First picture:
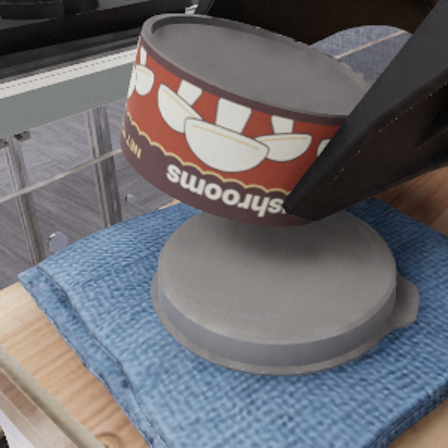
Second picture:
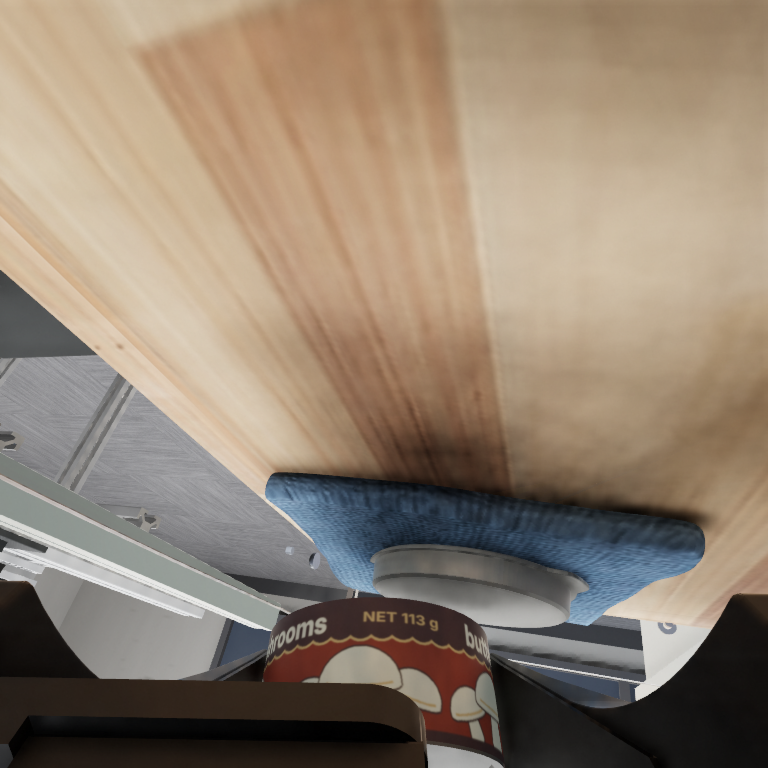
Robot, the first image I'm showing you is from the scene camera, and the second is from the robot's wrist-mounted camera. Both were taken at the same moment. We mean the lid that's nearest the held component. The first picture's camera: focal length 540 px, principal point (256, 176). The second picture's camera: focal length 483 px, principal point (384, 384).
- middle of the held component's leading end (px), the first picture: (234, 157)
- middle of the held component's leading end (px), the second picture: (378, 645)
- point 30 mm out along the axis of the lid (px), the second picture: (457, 715)
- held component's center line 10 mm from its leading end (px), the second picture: (377, 683)
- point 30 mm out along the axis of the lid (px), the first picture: (278, 152)
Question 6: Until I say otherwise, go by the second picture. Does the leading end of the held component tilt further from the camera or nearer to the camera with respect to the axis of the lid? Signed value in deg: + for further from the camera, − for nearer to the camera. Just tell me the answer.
14
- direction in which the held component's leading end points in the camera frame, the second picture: [0.01, -0.66, 0.75]
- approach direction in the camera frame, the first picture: [0.00, 0.88, 0.48]
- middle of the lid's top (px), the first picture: (276, 253)
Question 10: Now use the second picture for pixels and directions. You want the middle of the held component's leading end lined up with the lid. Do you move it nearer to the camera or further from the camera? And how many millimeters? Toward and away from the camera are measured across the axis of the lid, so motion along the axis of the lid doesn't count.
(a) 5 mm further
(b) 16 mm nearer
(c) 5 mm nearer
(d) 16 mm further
a
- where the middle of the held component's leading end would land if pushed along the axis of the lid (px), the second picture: (388, 587)
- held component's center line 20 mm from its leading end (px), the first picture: (254, 94)
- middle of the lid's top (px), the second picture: (466, 604)
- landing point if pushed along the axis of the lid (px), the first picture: (235, 207)
